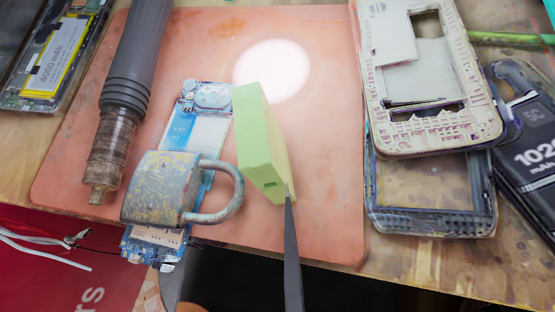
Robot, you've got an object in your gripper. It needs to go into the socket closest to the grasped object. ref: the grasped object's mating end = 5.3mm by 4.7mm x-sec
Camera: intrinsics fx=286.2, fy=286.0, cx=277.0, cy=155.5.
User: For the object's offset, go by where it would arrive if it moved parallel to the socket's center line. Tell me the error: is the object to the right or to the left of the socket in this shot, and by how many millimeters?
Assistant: To the right, 8 millimeters

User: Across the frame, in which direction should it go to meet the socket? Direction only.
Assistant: left

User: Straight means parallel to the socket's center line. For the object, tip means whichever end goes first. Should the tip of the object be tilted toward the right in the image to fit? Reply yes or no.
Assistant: no

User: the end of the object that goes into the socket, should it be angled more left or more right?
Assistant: left

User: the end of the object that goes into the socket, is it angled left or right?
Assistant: right
